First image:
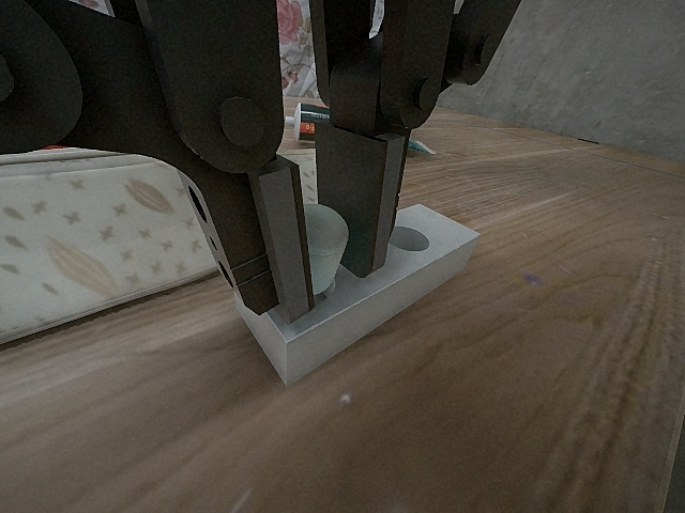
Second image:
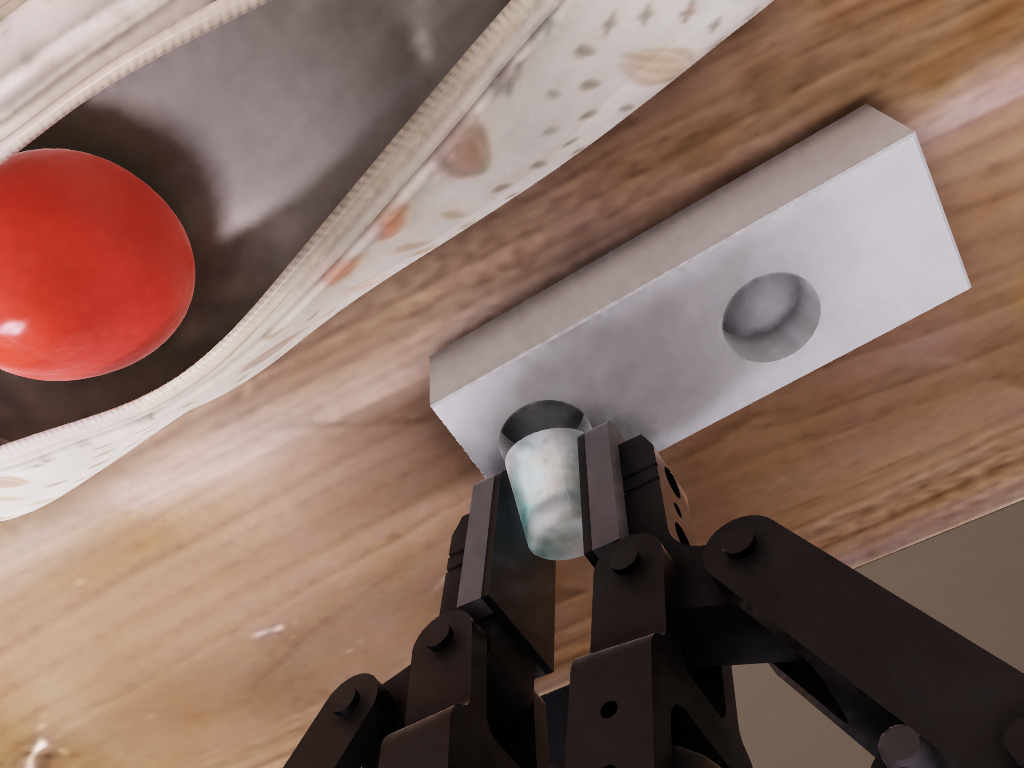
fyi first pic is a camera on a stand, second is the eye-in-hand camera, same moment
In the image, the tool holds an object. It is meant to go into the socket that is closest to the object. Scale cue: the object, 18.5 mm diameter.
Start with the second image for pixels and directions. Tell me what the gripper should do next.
Swing the object's rear end 22° toward the camera, pivoting on its leading end. Then push it straight in.
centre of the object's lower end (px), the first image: (305, 267)
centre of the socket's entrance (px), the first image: (304, 281)
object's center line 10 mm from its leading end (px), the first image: (310, 249)
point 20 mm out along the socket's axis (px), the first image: (306, 226)
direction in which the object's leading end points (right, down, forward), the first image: [-0.26, 0.53, 0.81]
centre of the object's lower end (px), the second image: (549, 455)
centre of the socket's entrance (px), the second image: (546, 440)
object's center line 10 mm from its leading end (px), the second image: (559, 496)
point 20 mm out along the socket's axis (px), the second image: (557, 498)
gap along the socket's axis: 5.5 mm
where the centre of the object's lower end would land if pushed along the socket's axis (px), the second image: (546, 440)
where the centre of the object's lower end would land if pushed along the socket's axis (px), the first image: (304, 281)

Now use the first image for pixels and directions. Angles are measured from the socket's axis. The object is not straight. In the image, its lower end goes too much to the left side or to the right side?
left

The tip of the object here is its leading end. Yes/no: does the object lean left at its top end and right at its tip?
no
